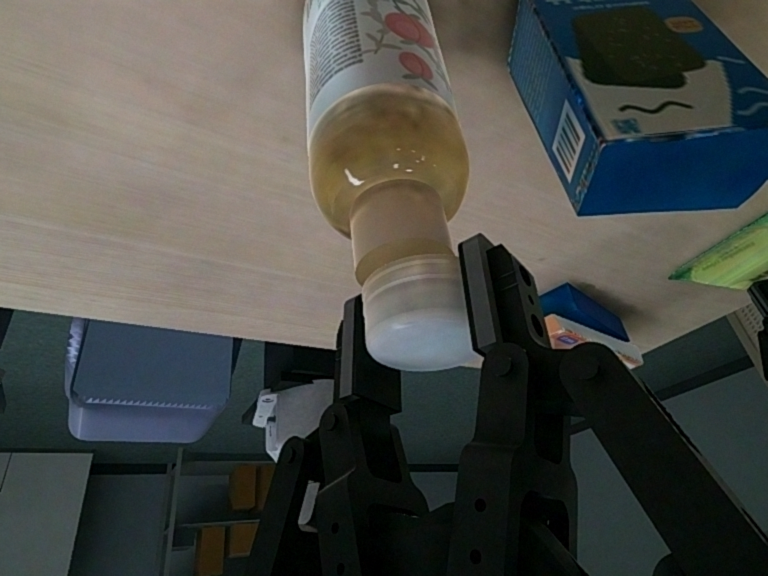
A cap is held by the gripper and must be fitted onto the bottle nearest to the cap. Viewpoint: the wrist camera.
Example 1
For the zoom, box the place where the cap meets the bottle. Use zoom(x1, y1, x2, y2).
zoom(310, 180, 550, 420)
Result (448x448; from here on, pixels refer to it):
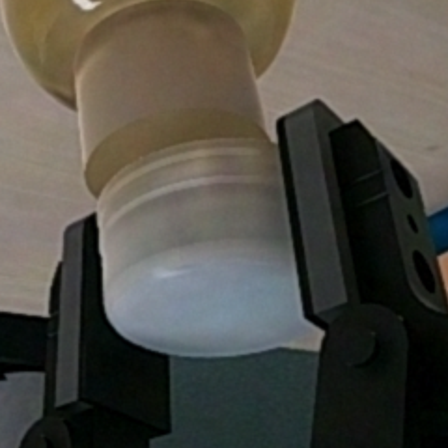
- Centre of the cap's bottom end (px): [213, 206]
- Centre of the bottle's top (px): [178, 167]
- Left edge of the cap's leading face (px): [98, 220]
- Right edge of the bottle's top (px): [273, 150]
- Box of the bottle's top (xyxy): [84, 108, 272, 217]
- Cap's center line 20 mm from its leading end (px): [225, 310]
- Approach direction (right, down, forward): [-0.12, -0.84, 0.53]
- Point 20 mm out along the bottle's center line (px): [195, 262]
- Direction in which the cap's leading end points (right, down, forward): [-0.05, -0.85, 0.53]
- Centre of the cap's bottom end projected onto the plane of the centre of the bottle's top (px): [203, 152]
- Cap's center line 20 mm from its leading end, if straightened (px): [233, 309]
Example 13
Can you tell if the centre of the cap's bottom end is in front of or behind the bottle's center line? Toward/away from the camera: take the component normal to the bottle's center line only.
In front
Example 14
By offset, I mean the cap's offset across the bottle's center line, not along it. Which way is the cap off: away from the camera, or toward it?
toward
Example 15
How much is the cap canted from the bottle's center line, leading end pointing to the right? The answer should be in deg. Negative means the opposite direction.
4
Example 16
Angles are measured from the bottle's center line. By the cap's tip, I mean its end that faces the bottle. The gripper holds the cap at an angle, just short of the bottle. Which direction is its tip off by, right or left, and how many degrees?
Right, 4 degrees
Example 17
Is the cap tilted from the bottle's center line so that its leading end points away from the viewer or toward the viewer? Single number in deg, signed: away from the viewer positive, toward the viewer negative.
0
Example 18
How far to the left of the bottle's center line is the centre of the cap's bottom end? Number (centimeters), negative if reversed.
-0.5
